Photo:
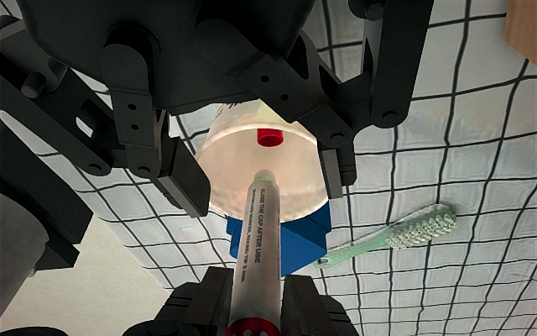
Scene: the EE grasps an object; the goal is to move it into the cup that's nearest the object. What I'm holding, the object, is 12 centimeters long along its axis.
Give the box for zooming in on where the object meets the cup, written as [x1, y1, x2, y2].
[110, 80, 350, 320]
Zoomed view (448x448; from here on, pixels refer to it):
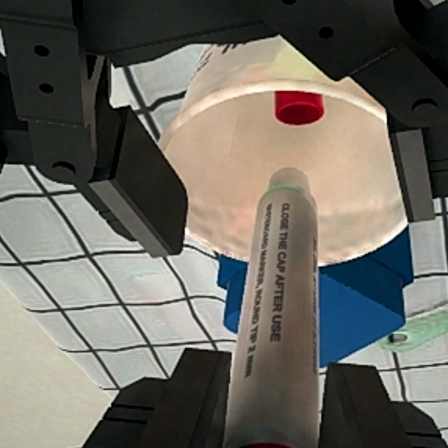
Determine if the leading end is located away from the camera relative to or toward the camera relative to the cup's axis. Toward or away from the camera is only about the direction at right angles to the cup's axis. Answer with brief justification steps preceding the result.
Leading end at (289, 185), cup at (288, 188)
Gap along the axis ≈ 3.1 mm
Pushed straight in, it lands at (289, 176)
Its miss has a component of 11.7 px toward the camera
Scale that way ≈ 2.49 px/mm
Offset = 11.7 / 2.49 = 4.7 mm
=> Toward
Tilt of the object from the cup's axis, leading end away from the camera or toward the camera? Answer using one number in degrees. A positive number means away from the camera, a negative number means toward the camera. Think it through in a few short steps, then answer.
If it were straight, the object would be seen about 47° from end-on
It's seen about 27° from end-on
Its rear end leans 47 - 27 = 20° toward the camera, so its leading end points away from the camera
=> 20
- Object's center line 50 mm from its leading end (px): (280, 297)
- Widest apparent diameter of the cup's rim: 255 px
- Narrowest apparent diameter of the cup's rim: 172 px
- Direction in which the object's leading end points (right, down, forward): [0.03, -0.43, 0.90]
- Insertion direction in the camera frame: [0.03, -0.72, 0.70]
